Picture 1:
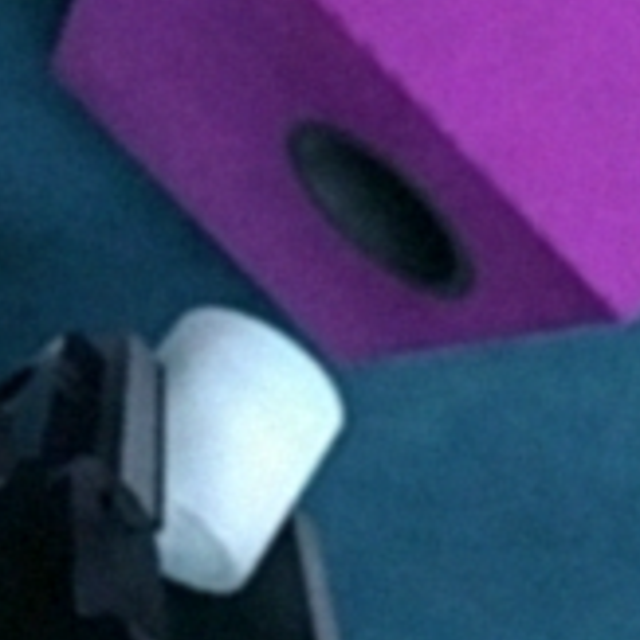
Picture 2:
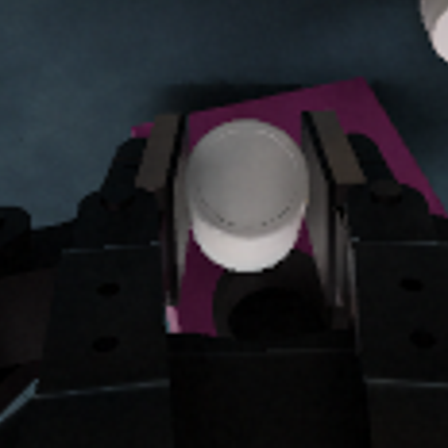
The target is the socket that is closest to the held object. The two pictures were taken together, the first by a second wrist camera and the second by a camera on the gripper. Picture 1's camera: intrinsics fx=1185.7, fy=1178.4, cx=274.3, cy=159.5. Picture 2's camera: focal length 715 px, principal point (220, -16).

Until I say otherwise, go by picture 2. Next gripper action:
Tilt the held object's rear end 17 degrees farther from the camera, pivoting on its leading end. Shift the held object 8.8 mm right and 8.8 mm closer to the camera. Then push it straight in.
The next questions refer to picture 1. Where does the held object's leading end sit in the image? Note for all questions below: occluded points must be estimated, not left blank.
(257, 374)
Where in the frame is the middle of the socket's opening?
(376, 212)
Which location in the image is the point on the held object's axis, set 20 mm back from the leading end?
(174, 495)
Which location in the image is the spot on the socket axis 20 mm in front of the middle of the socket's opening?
(274, 320)
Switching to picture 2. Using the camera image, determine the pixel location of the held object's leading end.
(245, 214)
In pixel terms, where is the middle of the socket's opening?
(279, 306)
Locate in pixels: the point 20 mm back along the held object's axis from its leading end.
(247, 184)
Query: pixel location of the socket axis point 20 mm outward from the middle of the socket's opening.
(282, 261)
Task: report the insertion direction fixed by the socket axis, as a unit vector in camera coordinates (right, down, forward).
[0.01, 0.78, 0.62]
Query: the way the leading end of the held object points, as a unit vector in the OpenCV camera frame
[0.02, 0.57, 0.82]
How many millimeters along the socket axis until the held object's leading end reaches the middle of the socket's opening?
23.7 mm
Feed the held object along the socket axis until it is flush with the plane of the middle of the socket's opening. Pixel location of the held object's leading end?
(244, 269)
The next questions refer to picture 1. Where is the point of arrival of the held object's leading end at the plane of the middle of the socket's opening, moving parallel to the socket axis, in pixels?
(372, 252)
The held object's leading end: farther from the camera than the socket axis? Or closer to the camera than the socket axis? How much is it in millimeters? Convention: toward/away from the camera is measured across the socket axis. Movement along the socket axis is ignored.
Farther, 12.0 mm
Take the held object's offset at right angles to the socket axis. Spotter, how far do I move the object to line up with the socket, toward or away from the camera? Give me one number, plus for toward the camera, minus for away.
+12.0 mm
